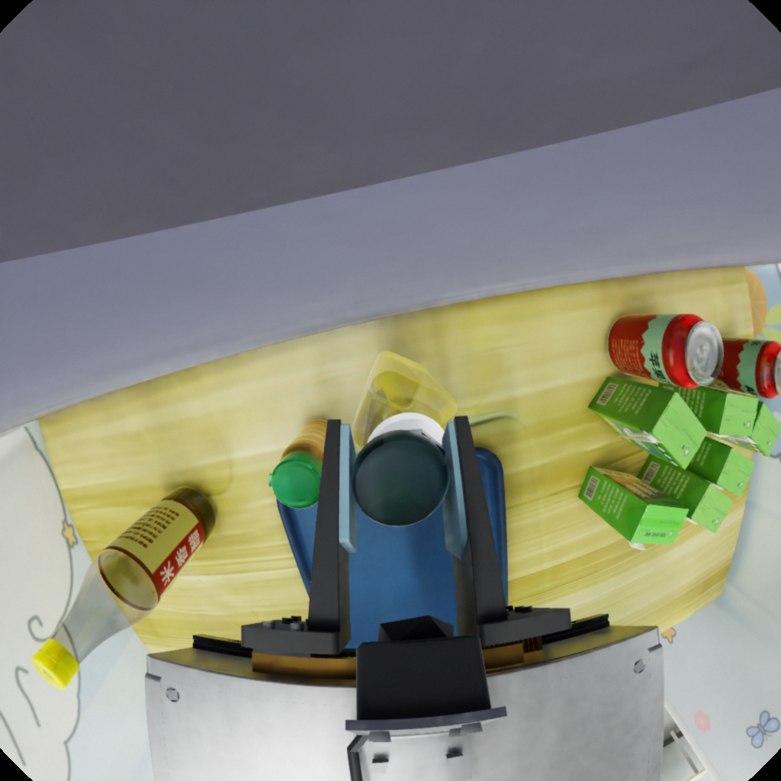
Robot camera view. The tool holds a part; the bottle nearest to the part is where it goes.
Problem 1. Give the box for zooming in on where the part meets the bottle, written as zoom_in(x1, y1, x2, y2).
zoom_in(290, 420, 460, 590)
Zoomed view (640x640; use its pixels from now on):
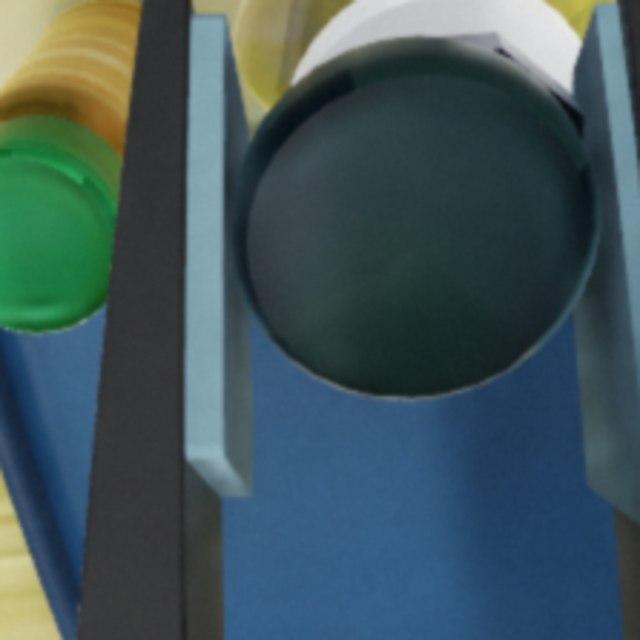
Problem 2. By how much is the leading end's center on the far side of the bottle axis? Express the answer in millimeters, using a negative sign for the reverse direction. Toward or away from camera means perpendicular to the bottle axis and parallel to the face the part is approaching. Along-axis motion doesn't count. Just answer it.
+0.2
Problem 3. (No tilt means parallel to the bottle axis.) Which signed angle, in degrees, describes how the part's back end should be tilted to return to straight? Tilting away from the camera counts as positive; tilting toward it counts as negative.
+5°
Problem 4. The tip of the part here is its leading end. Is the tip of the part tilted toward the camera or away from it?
away
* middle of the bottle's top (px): [454, 182]
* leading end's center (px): [412, 208]
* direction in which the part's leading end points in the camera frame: [-0.03, -0.08, 1.00]
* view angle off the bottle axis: 23°
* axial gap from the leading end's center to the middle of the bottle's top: 4.2 mm
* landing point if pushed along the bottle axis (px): [410, 190]
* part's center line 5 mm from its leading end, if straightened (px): [414, 231]
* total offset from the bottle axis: 4.2 mm
